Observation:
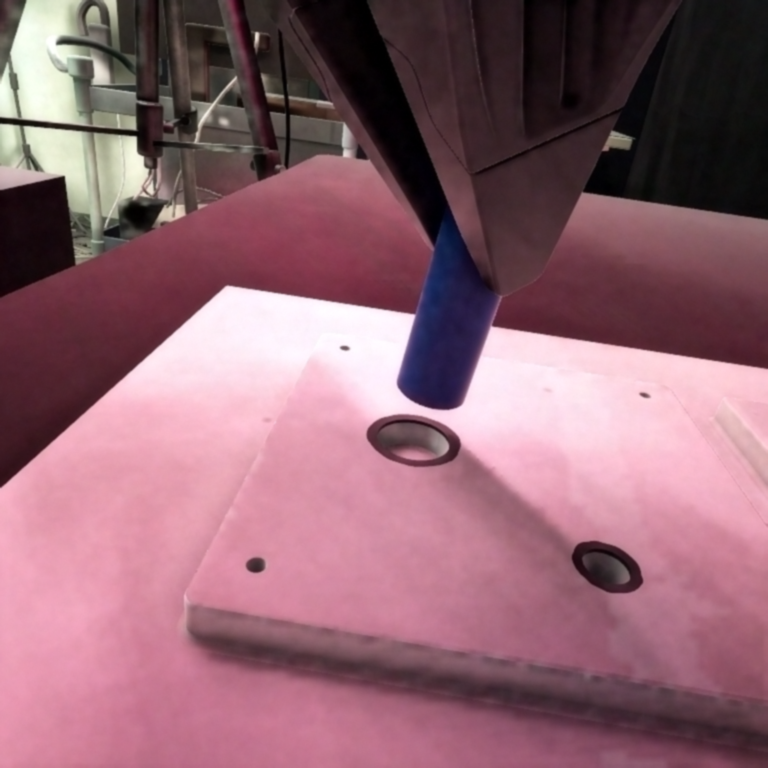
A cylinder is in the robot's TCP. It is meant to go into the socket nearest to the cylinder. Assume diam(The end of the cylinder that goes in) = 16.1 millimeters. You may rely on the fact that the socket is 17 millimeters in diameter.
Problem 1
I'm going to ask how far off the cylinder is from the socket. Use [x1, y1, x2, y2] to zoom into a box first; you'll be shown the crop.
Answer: [280, 210, 570, 500]
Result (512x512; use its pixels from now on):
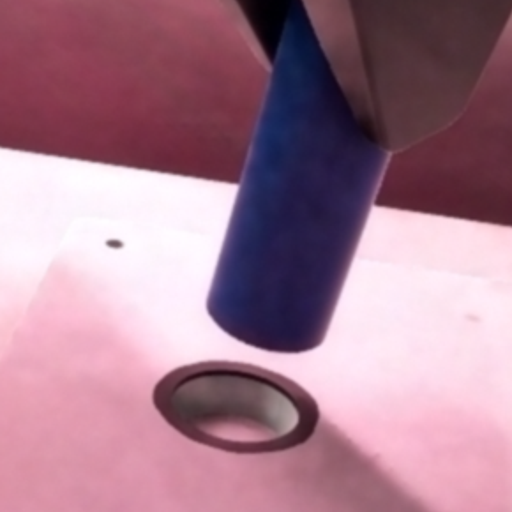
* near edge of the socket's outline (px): [229, 440]
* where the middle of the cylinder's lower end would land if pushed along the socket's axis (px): [250, 398]
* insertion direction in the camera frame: [-0.12, 0.88, 0.46]
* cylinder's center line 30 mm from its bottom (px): [335, 101]
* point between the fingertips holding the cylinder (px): [345, 96]

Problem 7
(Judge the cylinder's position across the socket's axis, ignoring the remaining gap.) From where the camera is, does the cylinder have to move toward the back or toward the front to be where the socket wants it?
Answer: front

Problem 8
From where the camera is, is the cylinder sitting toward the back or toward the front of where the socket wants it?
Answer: back
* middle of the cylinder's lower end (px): [265, 319]

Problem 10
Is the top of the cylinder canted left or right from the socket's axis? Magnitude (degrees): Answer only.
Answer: right, 7°

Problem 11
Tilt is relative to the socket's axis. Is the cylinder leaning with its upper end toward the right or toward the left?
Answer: Its upper end is leaning toward the right.
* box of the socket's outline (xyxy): [171, 369, 300, 441]
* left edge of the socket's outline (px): [172, 392]
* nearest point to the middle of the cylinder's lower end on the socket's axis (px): [249, 324]
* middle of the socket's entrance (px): [235, 404]
